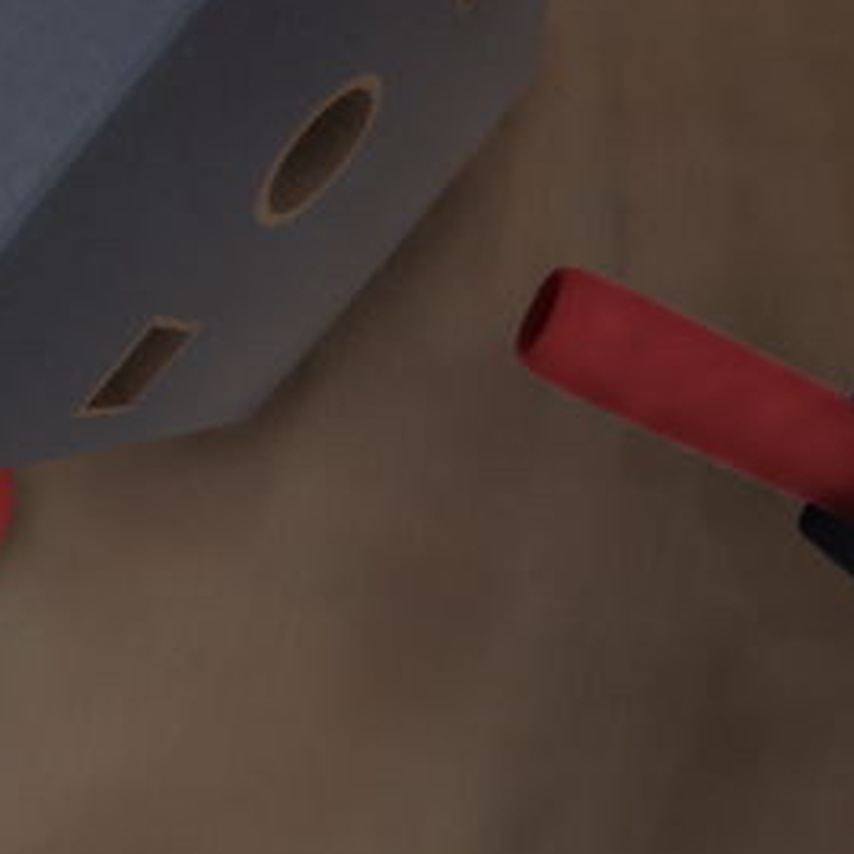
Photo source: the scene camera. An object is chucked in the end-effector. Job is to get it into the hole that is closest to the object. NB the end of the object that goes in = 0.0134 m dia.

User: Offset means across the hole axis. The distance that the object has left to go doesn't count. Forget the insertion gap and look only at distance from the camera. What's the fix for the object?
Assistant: Move it toward the camera.

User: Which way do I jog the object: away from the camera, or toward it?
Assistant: toward

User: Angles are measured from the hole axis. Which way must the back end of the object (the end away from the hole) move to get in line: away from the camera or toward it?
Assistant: Toward it

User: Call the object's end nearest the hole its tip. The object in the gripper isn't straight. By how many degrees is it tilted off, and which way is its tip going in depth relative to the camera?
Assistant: 12.5°, tip toward the camera

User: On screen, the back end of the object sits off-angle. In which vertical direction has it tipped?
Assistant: Up
